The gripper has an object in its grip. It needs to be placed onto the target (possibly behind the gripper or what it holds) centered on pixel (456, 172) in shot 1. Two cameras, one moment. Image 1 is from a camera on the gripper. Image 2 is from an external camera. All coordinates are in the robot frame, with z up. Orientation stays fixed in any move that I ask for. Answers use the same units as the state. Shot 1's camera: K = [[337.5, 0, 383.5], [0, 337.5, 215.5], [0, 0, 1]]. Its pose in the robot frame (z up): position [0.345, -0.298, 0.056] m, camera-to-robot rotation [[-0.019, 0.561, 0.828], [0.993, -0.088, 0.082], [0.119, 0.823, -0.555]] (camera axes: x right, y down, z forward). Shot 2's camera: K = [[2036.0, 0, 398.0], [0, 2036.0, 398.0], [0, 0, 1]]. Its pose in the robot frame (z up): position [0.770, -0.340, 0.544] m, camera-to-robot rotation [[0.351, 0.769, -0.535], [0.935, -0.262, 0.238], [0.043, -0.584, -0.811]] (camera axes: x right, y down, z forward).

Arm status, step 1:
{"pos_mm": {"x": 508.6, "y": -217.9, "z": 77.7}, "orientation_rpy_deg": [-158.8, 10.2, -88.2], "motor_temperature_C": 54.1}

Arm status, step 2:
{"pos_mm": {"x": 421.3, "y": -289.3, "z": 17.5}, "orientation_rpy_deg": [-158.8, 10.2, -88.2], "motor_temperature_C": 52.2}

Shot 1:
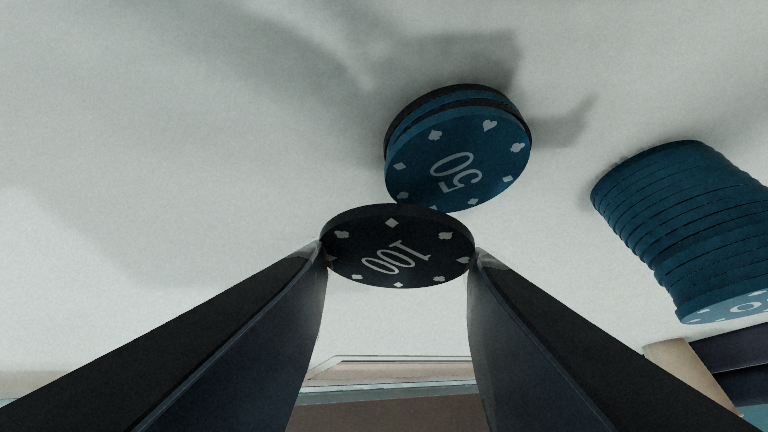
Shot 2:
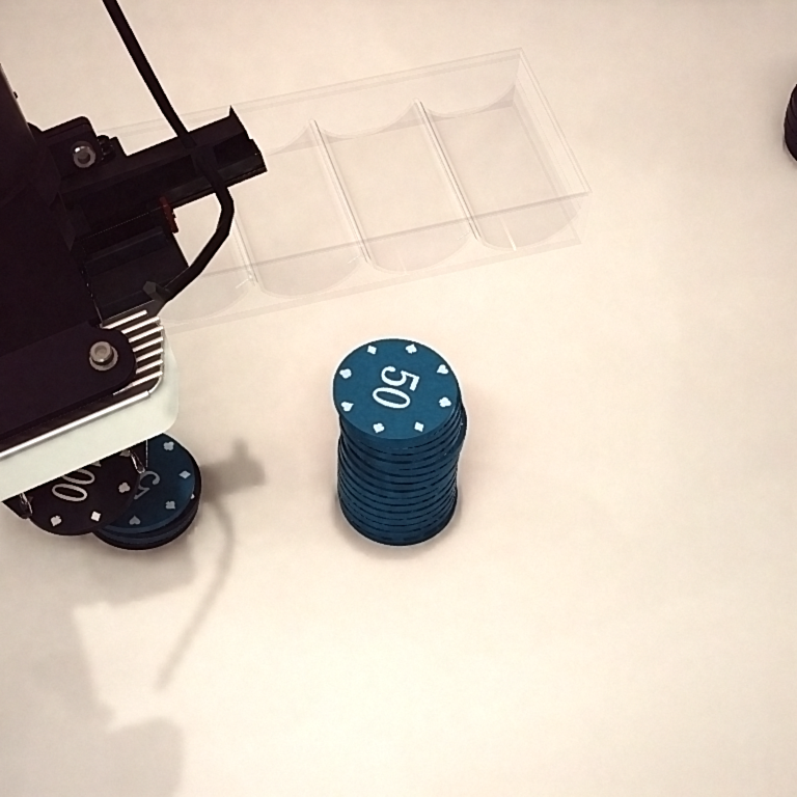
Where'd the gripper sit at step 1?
{"x": 508.6, "y": -217.9, "z": 77.7}
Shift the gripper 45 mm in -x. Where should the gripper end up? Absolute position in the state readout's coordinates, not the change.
{"x": 376.3, "y": -289.3, "z": 17.5}
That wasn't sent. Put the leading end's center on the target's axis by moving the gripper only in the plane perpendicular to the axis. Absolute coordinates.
{"x": 414.2, "y": -270.9, "z": 17.5}
